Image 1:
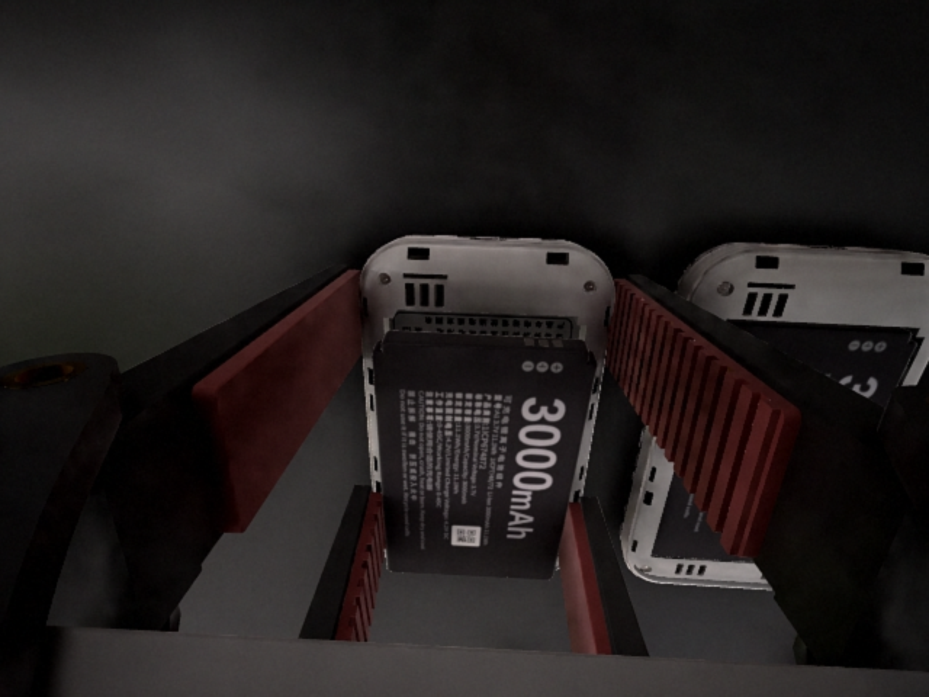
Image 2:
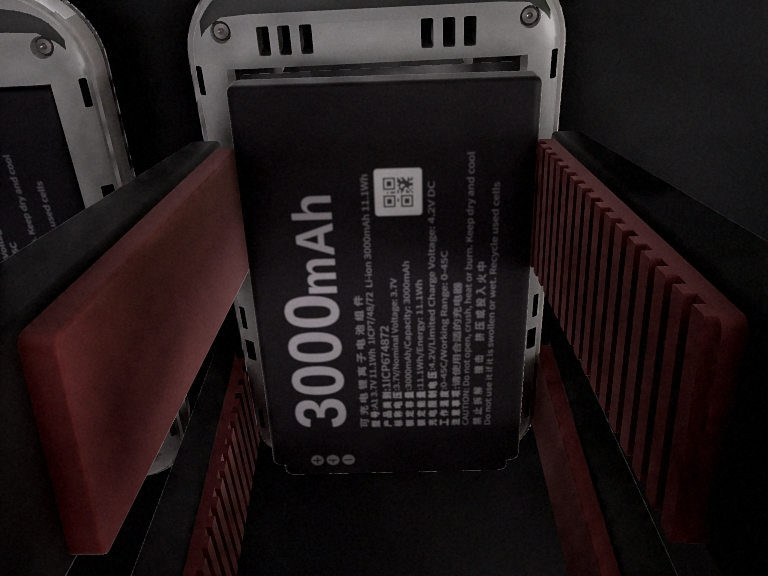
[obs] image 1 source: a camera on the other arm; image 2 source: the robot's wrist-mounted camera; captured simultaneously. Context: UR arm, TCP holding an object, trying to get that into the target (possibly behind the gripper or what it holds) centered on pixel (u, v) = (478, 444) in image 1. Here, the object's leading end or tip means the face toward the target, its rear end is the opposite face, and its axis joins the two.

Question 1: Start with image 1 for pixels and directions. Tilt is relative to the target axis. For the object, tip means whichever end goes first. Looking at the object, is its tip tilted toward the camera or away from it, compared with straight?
toward

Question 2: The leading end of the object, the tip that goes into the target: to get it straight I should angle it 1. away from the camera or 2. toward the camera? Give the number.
1
